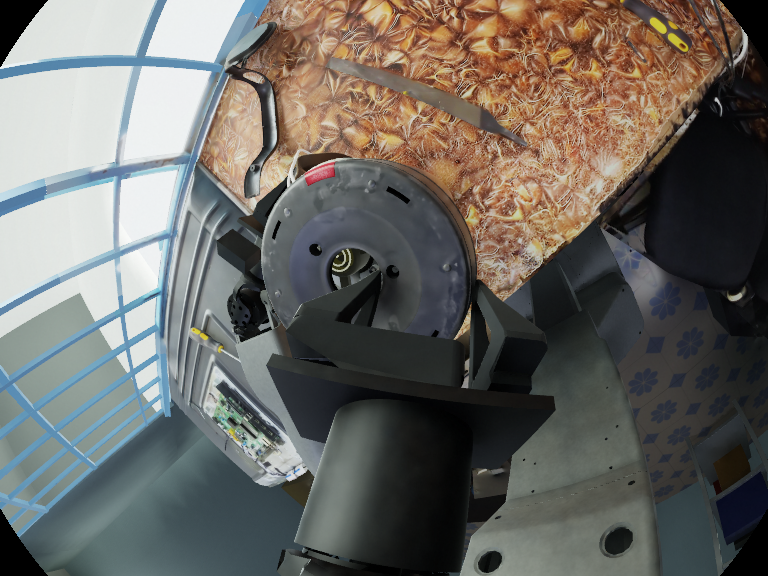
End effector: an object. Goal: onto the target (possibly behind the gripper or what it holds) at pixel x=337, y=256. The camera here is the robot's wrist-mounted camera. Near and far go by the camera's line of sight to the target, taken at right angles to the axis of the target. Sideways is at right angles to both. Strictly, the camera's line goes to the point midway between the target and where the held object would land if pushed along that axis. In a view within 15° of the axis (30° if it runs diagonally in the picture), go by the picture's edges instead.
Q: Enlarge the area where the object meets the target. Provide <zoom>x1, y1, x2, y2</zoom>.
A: <zoom>220, 150, 490, 420</zoom>
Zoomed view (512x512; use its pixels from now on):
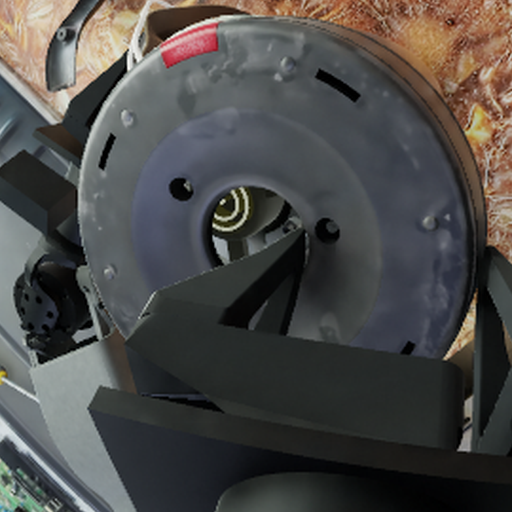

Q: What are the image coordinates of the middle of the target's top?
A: (221, 201)

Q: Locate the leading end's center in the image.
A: (278, 224)

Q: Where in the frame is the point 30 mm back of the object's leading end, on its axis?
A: (244, 249)

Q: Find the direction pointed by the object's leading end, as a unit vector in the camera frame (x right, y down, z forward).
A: [0.33, -0.34, 0.88]

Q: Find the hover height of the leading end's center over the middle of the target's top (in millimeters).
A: 10 mm

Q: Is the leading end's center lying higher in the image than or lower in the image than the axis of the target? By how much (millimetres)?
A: Lower, 20 mm

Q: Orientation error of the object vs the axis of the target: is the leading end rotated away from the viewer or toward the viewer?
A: Away

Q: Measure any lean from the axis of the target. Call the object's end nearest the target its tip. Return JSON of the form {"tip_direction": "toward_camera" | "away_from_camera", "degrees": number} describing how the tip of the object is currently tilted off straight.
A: {"tip_direction": "away_from_camera", "degrees": 4}

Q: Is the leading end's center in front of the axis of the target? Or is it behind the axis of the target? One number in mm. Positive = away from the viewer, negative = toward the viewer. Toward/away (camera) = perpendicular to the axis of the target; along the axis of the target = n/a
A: -24

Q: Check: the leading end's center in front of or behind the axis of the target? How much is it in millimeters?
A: In front, 24 mm
